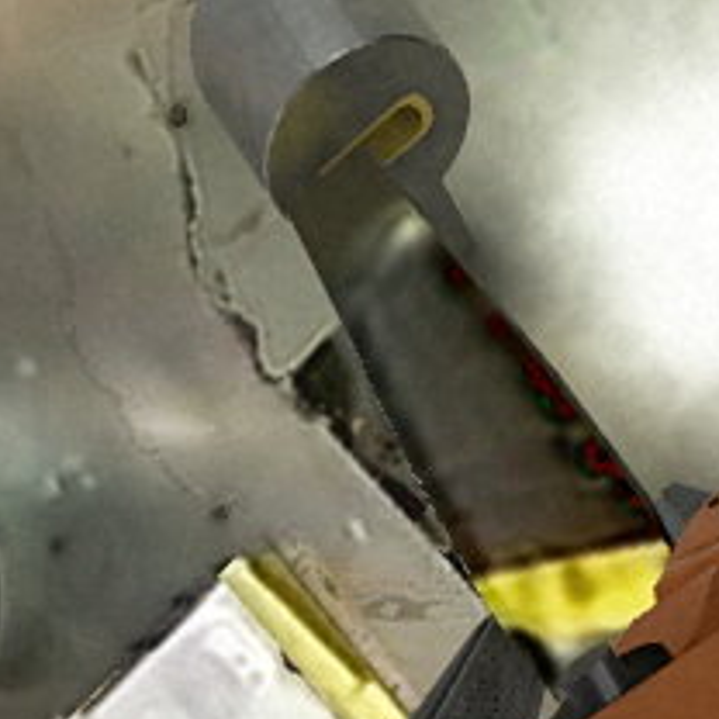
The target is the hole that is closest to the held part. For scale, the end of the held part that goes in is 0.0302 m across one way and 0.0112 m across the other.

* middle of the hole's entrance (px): [374, 150]
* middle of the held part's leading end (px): [333, 186]
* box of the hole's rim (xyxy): [325, 104, 422, 193]
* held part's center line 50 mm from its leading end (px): [432, 341]
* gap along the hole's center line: 12.0 mm
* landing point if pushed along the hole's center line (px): [307, 148]

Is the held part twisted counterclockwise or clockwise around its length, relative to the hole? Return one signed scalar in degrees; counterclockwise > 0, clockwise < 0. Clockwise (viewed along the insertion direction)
0

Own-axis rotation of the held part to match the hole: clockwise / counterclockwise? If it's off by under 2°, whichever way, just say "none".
none

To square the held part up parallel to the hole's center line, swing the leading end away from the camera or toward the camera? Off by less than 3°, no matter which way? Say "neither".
toward

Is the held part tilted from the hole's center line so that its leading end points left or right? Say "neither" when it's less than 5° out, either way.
neither

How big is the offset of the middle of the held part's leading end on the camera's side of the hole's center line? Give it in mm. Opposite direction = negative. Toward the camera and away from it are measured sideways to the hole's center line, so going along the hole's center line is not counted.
14.6
